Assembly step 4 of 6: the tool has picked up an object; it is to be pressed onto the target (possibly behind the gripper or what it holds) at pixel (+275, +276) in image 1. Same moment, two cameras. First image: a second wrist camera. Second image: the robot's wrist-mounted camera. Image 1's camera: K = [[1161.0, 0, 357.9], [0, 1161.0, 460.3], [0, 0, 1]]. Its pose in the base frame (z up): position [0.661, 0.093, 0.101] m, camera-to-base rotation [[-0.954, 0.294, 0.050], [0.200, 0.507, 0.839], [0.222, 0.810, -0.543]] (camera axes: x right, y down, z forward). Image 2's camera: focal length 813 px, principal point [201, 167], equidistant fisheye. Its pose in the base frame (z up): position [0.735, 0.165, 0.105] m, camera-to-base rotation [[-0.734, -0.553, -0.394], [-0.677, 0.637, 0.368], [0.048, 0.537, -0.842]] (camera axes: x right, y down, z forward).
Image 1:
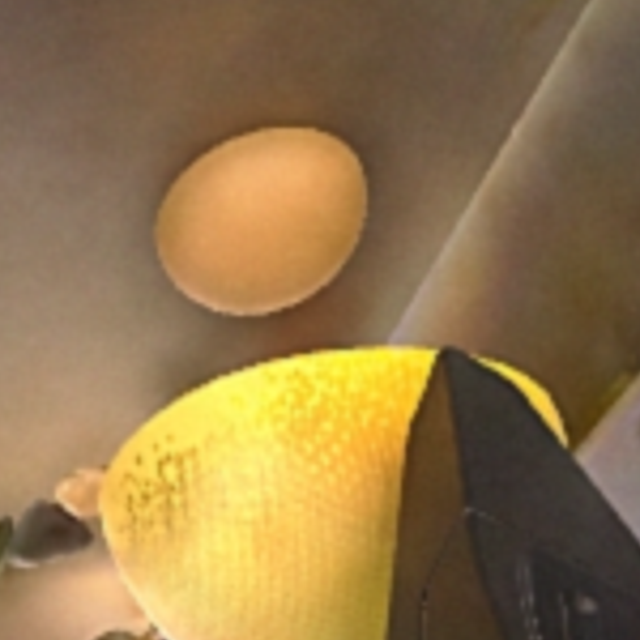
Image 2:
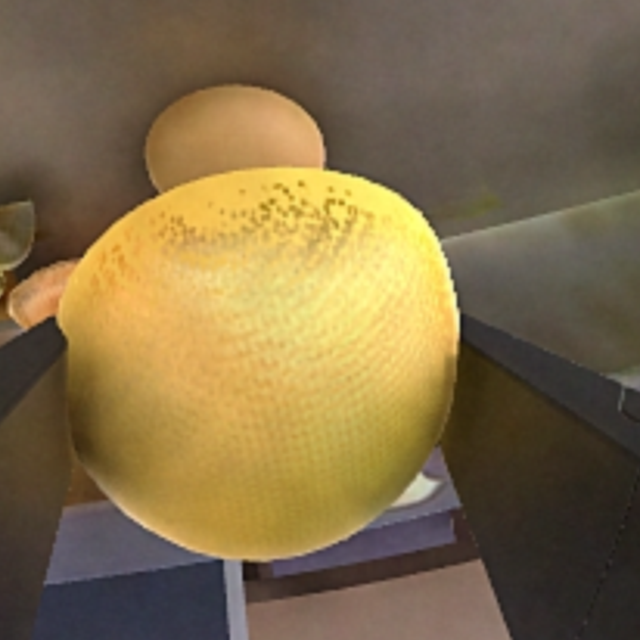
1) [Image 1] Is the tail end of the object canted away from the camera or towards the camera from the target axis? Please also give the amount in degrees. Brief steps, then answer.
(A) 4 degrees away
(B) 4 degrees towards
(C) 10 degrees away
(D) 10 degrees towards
Leading end at [343, 480]
20 mm back along its center line: [383, 626]
If it were straight, that would be at [380, 622]
The difference has a component of 4.8 px away from the camera
At about 3.66 px/mm, that's 4.8 / 3.66 = 1.3 mm
Its tail end leans asin(1.3 / 20) = 4° that way, so its leading end points towards the camera
Final answer: A
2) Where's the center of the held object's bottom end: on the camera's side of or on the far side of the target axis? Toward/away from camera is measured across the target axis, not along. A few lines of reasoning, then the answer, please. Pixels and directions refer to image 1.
Image 1: leading end at [343, 480], target at [275, 276]
Image 2: leading end at [264, 343], target at [241, 191]
Let g be the gap along the axis, d the offset away from image 1's camera, and s the offset to the right in image 1
s ≈ 2.0 mm
In image 1 it looks 26.4 mm out along the axis: 0.74 g + 0.68 d - 0.01 s = 26.4
In image 2 it looks -0.1 mm across the axis (right is positive): -0.83 d + 0.55 s = -0.1
Solving: g = 34.4 mm, d = 1.4 mm
Final answer: Far side
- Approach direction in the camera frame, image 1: [-0.22, -0.81, 0.54]
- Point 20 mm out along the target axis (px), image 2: [253, 265]
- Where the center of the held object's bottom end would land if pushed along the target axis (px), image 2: [242, 203]
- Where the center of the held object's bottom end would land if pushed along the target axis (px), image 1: [290, 279]
